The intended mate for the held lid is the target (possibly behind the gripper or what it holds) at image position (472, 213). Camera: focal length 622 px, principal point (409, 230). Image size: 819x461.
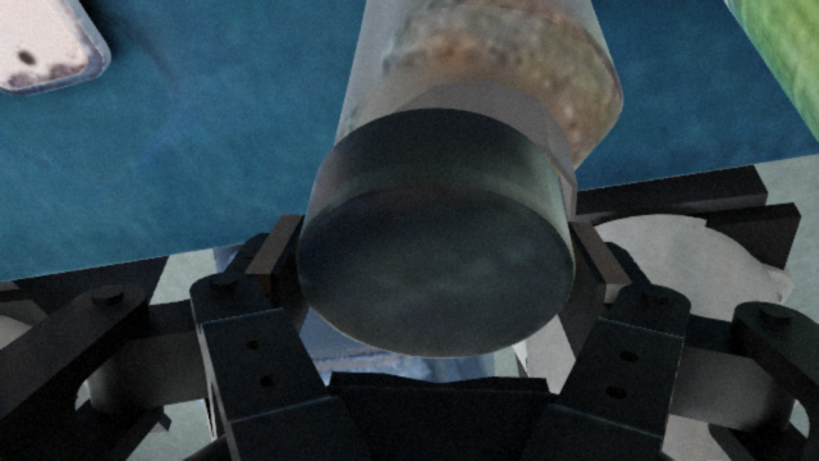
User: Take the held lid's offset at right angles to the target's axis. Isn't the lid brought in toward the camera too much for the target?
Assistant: Yes

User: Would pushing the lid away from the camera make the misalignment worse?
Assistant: No

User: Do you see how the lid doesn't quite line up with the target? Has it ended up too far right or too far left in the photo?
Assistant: It's ended up too far left.
